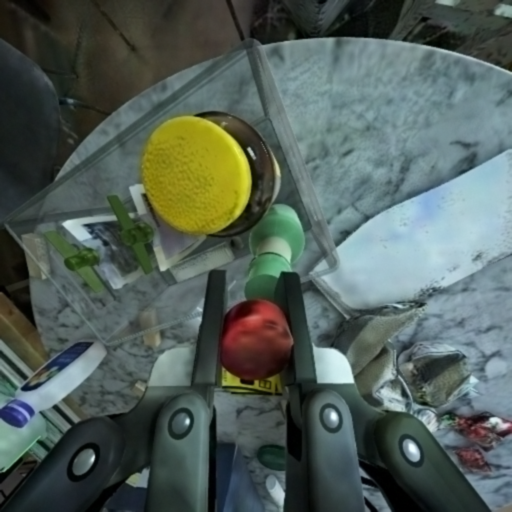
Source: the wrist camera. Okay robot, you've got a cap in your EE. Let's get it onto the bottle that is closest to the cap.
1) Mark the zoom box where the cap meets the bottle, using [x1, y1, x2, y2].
[190, 260, 320, 390]
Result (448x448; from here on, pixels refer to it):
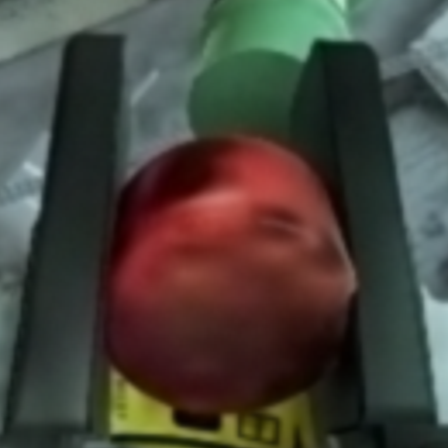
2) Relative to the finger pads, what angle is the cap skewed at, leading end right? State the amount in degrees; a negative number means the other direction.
+1
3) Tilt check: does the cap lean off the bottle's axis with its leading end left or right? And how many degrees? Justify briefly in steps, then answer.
Leading end at [222, 228]
10 mm back along its center line: [225, 301]
If it were straight, that would be at [206, 301]
The difference has a component of 19.2 px right
At about 10.75 px/mm, that's 19.2 / 10.75 = 1.8 mm
Its tail end leans asin(1.8 / 10) = 10° that way, so its leading end points left
Final answer: Left, 10°
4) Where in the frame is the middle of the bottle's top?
[262, 117]
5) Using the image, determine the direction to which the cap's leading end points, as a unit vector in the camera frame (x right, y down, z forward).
[-0.04, -0.35, 0.94]
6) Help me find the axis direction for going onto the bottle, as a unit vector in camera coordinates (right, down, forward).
[0.14, -0.35, 0.92]
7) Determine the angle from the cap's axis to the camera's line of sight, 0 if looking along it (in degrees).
40°
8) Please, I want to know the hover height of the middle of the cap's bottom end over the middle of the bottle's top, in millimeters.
24.9 mm
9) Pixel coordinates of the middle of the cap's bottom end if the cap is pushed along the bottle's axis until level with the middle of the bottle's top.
[248, 107]
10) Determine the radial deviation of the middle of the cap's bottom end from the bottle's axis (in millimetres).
2.4 mm
